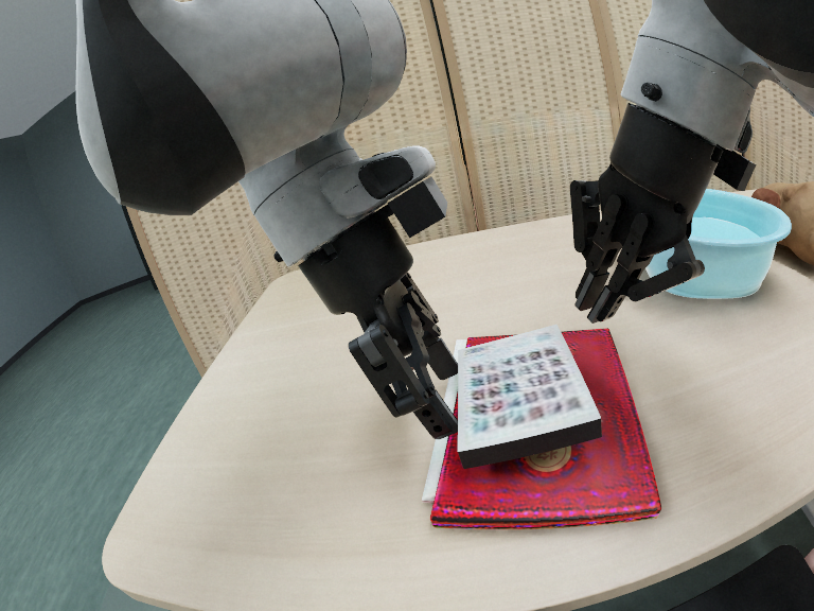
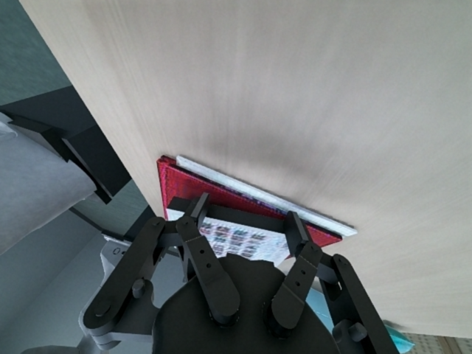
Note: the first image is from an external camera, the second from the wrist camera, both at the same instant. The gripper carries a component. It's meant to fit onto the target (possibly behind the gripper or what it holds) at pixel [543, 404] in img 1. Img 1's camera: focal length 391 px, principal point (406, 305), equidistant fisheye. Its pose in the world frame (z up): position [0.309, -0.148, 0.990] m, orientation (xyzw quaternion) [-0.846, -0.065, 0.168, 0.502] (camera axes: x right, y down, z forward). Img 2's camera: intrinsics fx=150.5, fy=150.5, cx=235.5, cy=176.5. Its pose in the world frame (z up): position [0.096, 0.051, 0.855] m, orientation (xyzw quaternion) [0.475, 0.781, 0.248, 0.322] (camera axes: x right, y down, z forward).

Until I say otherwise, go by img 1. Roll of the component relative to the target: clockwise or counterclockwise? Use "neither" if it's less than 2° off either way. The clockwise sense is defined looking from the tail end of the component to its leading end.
Counterclockwise
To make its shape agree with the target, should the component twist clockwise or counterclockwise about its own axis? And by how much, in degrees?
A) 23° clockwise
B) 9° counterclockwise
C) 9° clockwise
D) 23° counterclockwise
C
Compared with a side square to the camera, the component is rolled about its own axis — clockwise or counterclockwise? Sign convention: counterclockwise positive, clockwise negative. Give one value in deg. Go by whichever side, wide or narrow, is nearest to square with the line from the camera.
1
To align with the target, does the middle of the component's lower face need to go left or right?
Right
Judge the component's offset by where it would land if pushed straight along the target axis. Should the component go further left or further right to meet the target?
right
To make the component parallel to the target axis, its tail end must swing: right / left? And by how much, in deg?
Right, 7°
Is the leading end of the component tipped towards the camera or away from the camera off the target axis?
Towards
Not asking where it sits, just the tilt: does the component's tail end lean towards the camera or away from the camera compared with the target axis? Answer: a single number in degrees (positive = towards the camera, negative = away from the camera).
-6
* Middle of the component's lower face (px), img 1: (521, 394)
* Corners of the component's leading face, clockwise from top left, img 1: (462, 364), (559, 339), (606, 435), (463, 470)
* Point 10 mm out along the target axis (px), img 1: (543, 395)
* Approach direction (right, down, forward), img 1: [0.22, 0.87, 0.44]
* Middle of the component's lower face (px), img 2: (231, 232)
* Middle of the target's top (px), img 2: (232, 227)
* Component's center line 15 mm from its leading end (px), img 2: (229, 243)
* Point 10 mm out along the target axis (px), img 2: (230, 233)
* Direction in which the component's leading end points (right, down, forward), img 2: [0.13, -0.65, 0.75]
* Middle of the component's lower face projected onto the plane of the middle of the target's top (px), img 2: (234, 221)
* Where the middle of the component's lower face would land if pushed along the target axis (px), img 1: (522, 407)
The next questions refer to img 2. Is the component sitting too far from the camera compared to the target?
No
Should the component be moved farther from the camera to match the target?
Yes
